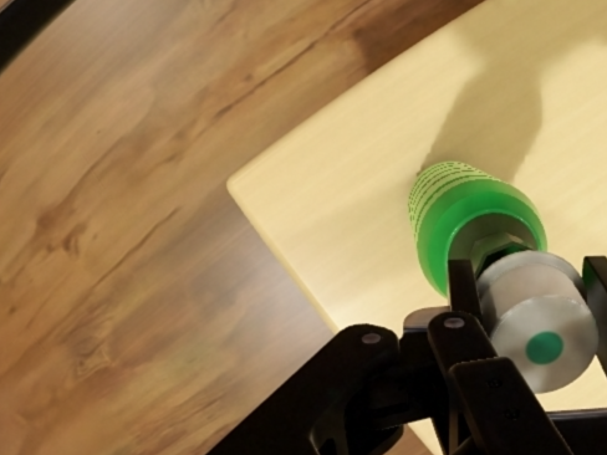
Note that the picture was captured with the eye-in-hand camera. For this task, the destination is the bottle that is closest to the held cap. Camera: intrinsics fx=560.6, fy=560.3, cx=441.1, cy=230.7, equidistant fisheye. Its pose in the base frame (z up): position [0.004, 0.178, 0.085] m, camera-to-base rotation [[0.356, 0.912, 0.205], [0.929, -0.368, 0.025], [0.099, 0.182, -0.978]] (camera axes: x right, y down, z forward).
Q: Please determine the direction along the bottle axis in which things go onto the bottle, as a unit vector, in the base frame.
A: [0.00, 0.00, -1.00]
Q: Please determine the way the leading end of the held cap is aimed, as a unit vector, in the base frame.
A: [-0.14, 0.09, -0.99]
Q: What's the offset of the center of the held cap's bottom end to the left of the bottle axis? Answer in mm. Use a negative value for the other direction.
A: 4.0
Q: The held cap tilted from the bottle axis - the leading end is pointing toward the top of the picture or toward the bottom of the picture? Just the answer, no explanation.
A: up
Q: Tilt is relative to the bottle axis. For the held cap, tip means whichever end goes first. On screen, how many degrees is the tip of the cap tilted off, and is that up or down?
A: 9°, up
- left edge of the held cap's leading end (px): (465, 308)
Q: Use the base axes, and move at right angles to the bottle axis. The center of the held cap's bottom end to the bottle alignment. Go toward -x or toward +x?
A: +x
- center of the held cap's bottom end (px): (527, 306)
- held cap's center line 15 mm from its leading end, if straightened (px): (540, 323)
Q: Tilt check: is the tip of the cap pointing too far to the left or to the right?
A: right
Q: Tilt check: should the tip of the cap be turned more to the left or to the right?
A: left
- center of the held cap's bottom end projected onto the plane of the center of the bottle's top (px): (500, 272)
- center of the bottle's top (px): (511, 280)
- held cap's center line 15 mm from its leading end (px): (538, 332)
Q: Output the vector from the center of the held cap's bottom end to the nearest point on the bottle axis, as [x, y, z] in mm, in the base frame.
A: [4.4, 2.6, 0.0]
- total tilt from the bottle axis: 10°
